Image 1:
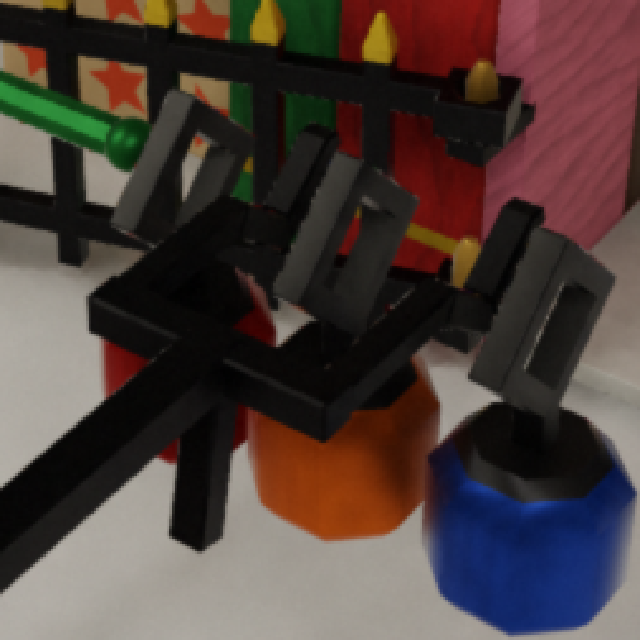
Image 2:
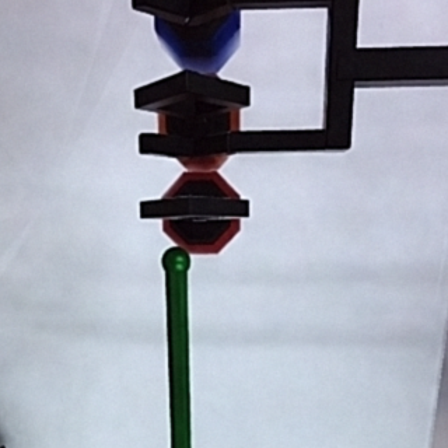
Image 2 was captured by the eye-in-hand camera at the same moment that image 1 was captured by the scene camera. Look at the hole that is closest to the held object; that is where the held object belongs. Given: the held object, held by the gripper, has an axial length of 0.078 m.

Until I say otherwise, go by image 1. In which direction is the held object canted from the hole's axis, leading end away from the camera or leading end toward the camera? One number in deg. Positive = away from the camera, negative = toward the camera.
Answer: 0
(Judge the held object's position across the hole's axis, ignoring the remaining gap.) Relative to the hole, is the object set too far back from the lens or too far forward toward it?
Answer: Too far back from the lens, 3.8 mm.
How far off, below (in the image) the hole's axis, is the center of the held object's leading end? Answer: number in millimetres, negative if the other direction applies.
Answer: -1.1
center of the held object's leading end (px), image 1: (154, 154)
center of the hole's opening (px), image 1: (332, 240)
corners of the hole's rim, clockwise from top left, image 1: (333, 183), (370, 207), (331, 294), (293, 274)
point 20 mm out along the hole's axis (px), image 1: (147, 164)
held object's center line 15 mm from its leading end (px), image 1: (31, 104)
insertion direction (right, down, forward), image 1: [0.71, 0.30, -0.64]
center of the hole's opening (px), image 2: (192, 107)
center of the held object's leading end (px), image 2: (175, 246)
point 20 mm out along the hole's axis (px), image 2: (195, 234)
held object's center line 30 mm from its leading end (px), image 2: (180, 404)
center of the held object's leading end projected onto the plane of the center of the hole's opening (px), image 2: (171, 110)
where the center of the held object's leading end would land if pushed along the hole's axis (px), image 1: (355, 235)
